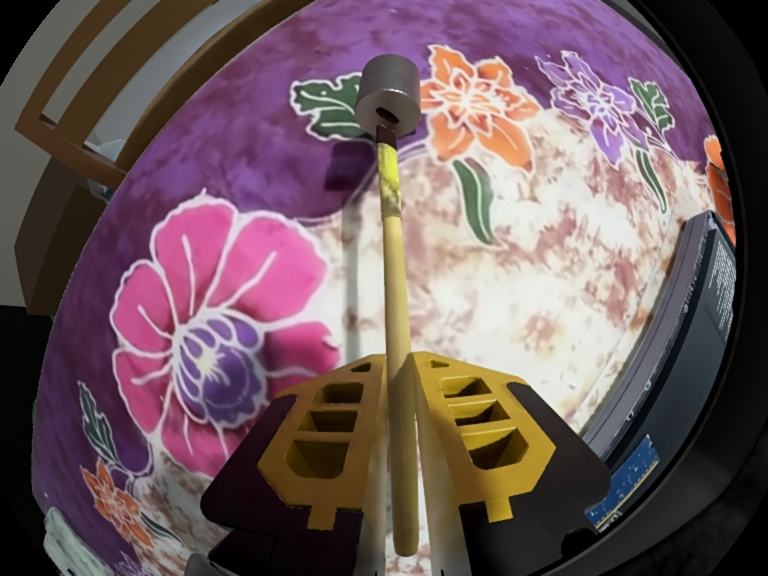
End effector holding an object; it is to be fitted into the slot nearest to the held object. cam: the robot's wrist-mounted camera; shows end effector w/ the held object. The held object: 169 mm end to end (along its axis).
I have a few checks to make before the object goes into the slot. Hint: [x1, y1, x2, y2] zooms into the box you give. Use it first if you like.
[340, 80, 470, 210]
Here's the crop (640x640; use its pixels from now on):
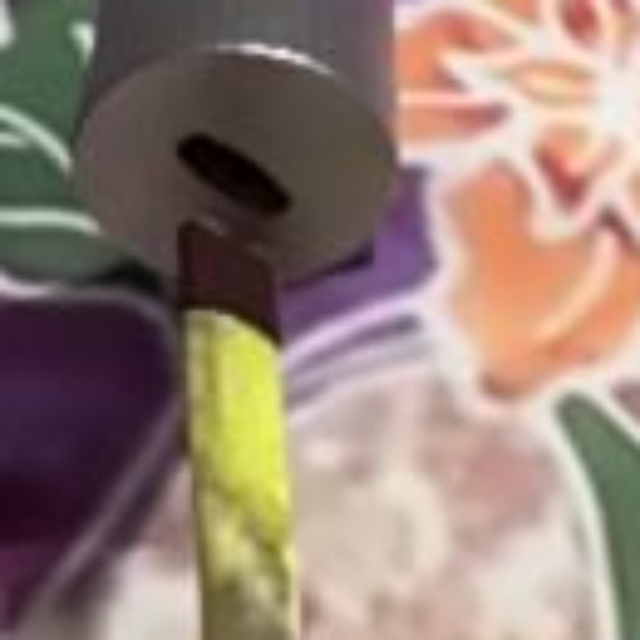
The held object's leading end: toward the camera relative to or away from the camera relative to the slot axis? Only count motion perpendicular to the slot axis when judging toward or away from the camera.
away
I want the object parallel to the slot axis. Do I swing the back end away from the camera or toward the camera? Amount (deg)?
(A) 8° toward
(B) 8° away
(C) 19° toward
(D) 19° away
A
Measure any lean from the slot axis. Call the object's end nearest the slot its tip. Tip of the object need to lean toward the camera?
No
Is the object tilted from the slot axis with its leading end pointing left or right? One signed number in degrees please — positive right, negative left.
-6
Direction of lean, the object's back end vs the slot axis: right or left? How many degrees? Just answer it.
right, 6°
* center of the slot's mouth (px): (234, 176)
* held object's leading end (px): (225, 240)
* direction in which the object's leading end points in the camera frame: [-0.05, -0.99, 0.16]
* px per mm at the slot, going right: 12.5
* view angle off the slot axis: 40°
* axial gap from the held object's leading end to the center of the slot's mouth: 2 mm
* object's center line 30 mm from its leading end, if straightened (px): (201, 522)
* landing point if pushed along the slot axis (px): (226, 228)
